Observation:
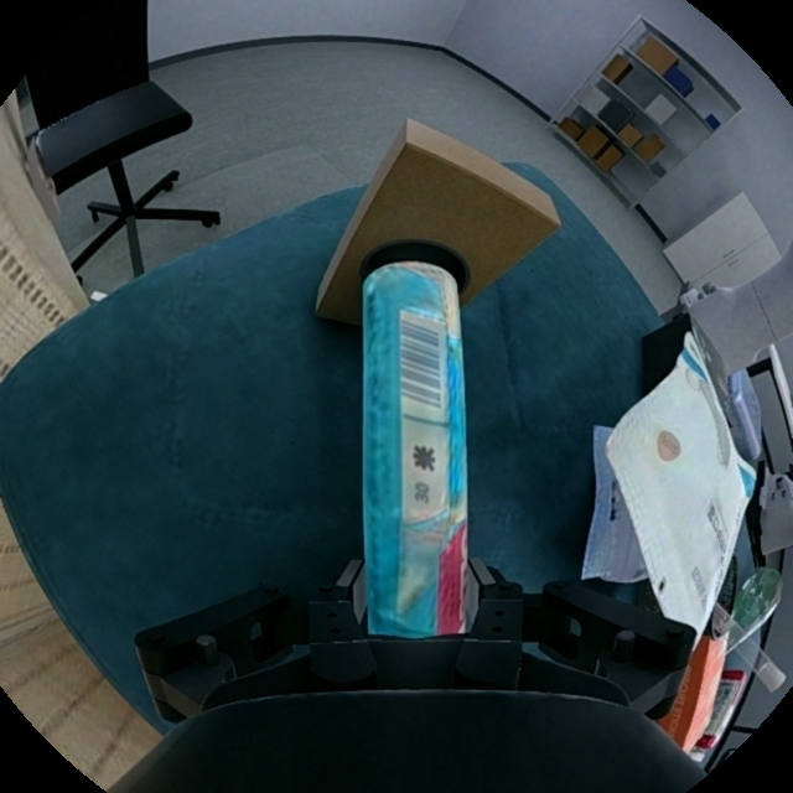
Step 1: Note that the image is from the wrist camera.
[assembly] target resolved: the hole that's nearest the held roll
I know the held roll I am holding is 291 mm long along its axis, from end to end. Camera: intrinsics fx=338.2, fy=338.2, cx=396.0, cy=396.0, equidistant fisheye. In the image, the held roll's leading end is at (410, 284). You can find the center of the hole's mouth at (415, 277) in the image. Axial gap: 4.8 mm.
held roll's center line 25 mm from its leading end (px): (411, 331)
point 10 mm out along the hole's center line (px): (415, 293)
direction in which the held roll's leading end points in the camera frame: [-0.01, -0.98, 0.19]
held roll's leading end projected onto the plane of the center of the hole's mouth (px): (410, 277)
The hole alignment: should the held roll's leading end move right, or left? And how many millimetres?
2 mm right
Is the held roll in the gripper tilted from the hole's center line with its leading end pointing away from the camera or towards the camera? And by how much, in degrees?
7.9° towards
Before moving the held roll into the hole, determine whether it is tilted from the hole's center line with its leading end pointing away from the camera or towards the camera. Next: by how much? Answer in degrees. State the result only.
7.9° towards
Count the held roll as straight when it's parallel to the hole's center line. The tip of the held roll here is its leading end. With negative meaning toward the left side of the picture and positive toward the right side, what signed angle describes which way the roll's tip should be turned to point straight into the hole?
+2.1°
